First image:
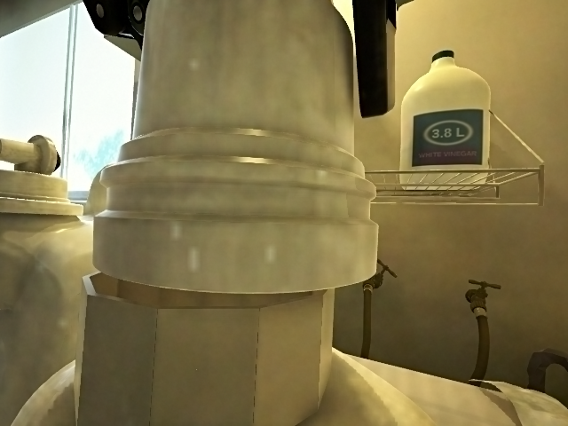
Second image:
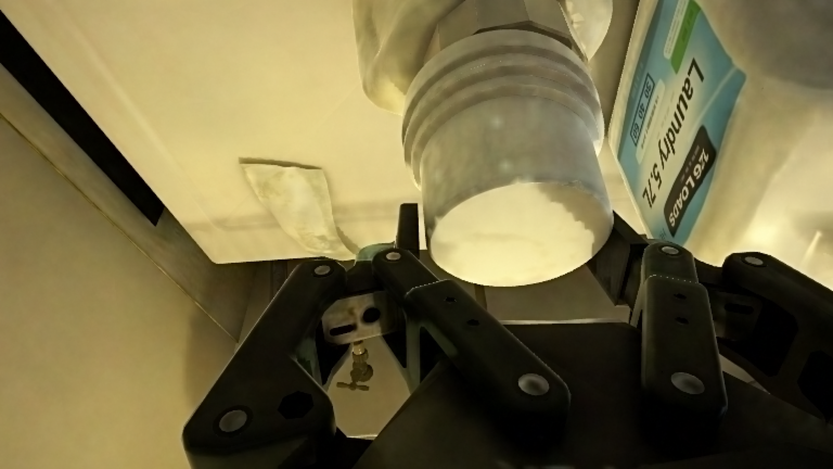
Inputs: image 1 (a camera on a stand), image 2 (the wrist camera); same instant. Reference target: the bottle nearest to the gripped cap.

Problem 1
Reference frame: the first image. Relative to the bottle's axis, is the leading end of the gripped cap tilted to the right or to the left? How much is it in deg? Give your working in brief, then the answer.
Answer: Leading end at (242,261)
50 mm back along its center line: (252,95)
If it were straight, that would be at (251,96)
The difference has a component of 1.0 px to the right
At about 3.33 px/mm, that's 1.0 / 3.33 = 0.3 mm
Its back end leans asin(0.3 / 50) = 0° that way
So: 0 degrees
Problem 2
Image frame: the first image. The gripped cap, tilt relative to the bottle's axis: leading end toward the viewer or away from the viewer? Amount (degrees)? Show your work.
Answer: Leading end at (242,261)
50 mm back along its center line: (252,95)
If it were straight, that would be at (251,96)
The difference has a component of 0.9 px toward the viewer
At about 1.54 px/mm, that's 0.9 / 1.54 = 0.6 mm
Its back end leans asin(0.6 / 50) = 1° that way, so its leading end points away from the viewer
So: Away, 1 degree
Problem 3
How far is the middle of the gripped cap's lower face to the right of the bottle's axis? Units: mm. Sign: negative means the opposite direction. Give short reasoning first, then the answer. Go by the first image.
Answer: Leading end at (242,261), bottle at (221,271)
Gap along the axis ≈ 3.1 mm
Pushed straight on, it lands at (242,271)
Its miss has a component of 21.0 px to the right
Scale that way ≈ 3.46 px/mm
Offset = 21.0 / 3.46 = 6.1 mm
So: 6.1
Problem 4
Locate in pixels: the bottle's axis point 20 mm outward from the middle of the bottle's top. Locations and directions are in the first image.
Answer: (225,203)
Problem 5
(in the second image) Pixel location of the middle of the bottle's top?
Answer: (506,101)
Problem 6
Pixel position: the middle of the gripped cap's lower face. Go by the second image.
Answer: (495,115)
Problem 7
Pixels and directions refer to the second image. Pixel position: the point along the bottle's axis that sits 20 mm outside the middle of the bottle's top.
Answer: (513,135)
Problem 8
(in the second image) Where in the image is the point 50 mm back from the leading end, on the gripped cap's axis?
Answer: (512,211)
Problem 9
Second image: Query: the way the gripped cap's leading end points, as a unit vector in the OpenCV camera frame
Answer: [-0.01, -0.80, 0.60]
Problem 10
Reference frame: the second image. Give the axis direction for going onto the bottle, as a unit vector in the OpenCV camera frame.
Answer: [-0.02, -0.80, 0.60]
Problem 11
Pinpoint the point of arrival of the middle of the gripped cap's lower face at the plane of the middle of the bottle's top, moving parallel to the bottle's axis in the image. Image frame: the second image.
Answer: (494,110)
